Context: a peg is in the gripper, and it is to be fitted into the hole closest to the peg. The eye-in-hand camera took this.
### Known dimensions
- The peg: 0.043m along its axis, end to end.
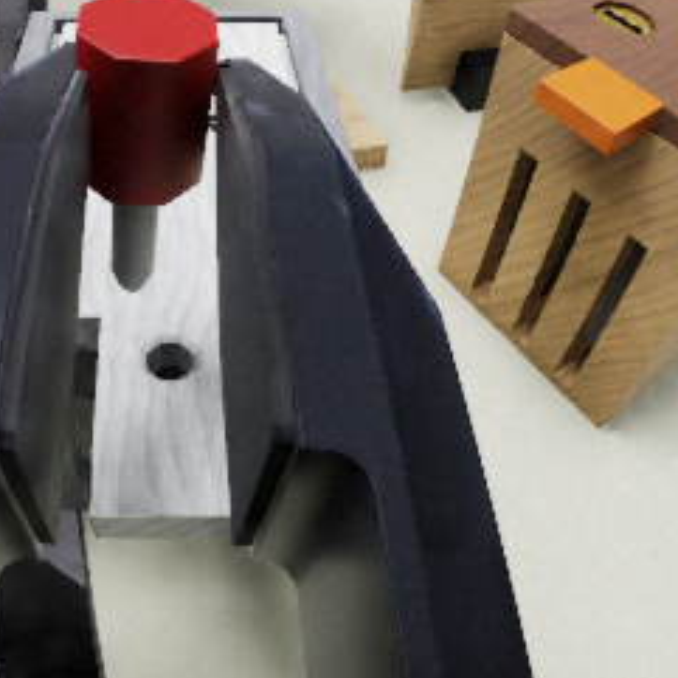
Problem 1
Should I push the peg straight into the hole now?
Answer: No. Tilt the peg's top 5 degrees left, pivoting on its lower end. Shift the peg 4.9 mm right and 2.6 mm towards the camera. Then guide it straight in.
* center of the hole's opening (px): (169, 357)
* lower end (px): (131, 285)
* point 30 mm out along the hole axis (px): (164, 222)
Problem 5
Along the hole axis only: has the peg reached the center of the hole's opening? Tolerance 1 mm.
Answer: no
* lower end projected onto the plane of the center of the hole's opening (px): (137, 346)
